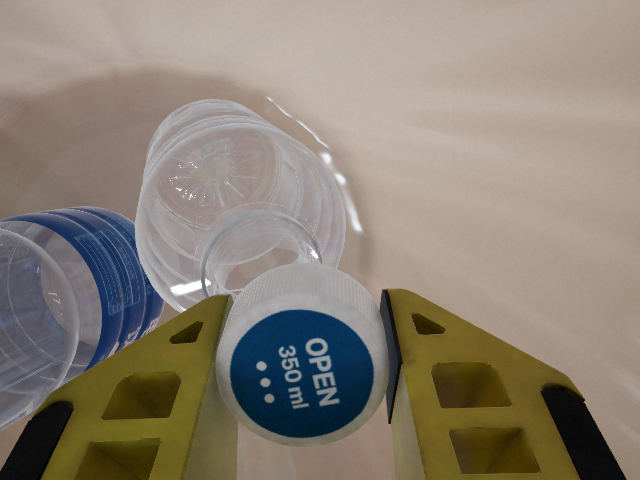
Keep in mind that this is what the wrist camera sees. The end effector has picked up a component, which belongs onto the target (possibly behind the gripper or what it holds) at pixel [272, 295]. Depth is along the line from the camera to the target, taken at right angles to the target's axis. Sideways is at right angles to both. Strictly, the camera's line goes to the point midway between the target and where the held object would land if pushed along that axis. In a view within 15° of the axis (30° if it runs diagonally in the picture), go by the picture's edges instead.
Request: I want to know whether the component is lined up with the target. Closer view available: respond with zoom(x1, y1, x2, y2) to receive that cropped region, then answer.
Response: zoom(170, 150, 480, 460)
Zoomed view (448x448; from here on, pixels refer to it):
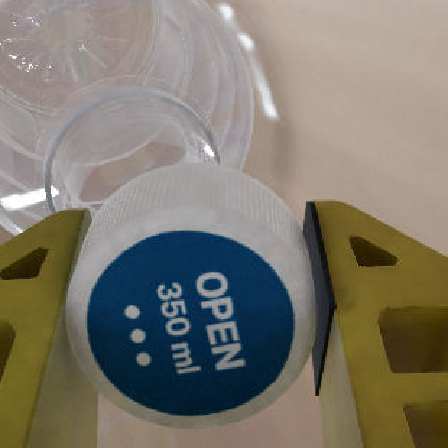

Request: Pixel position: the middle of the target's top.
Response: (148, 209)

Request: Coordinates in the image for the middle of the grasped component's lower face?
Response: (195, 269)

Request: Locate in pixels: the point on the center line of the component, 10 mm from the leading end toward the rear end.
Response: (192, 306)

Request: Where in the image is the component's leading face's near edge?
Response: (152, 169)

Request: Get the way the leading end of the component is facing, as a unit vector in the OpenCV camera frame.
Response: [0.01, -0.29, 0.96]

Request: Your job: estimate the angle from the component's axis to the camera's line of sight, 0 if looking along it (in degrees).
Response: 27°

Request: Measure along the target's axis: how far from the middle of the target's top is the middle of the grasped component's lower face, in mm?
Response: 20.2 mm

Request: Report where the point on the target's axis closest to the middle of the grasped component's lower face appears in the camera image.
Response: (175, 269)

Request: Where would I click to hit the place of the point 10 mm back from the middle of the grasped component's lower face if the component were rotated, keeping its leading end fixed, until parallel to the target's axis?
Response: (214, 307)

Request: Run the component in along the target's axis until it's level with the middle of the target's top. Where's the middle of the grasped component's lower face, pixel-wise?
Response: (165, 209)

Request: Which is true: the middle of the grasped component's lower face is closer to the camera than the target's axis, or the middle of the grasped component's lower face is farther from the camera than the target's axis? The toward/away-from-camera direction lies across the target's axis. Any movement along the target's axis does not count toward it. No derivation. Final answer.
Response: Farther

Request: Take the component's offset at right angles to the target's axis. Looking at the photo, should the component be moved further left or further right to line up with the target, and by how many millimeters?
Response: Further left, 2.4 mm

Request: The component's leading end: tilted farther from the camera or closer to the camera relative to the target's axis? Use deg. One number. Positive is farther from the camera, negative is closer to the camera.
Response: 7

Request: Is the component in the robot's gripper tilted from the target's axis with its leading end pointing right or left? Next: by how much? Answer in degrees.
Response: Right, 14°

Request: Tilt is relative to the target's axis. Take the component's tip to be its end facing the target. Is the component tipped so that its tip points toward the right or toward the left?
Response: Its tip points toward the right.
